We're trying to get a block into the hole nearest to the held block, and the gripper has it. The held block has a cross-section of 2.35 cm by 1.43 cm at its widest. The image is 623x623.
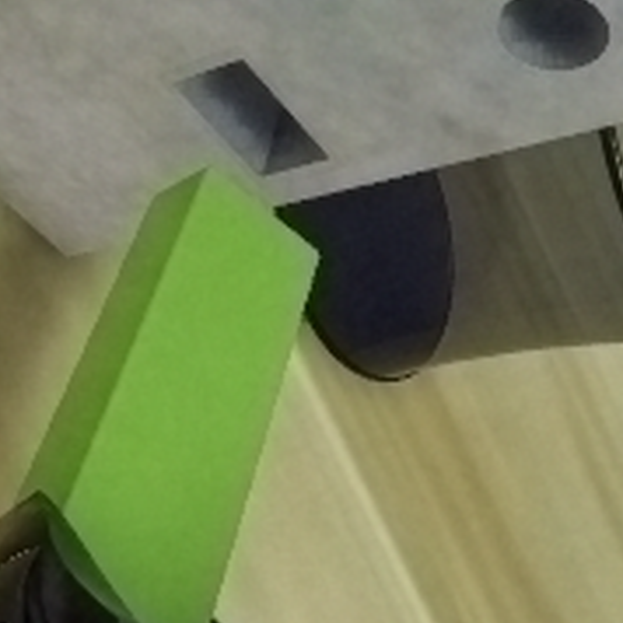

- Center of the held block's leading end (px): (237, 222)
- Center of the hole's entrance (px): (251, 121)
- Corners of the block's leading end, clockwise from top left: (153, 192), (210, 161), (322, 252), (261, 277)
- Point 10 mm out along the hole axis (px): (233, 169)
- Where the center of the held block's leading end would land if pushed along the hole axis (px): (267, 139)

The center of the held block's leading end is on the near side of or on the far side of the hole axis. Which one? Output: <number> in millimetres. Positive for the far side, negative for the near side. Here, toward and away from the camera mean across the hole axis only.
3

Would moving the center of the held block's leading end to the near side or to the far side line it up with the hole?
Near side

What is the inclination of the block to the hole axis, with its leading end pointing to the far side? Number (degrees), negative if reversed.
1

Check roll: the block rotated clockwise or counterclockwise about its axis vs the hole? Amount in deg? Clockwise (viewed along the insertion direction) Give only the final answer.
11 degrees counterclockwise

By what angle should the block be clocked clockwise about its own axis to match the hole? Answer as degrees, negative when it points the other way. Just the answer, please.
11

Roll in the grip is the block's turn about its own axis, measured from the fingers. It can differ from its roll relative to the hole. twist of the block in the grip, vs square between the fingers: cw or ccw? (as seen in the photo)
ccw

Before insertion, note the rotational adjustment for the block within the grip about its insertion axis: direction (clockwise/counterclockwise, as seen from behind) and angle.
Clockwise, 12°

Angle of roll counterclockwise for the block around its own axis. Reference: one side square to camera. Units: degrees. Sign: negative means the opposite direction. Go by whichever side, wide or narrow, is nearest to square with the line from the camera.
-29
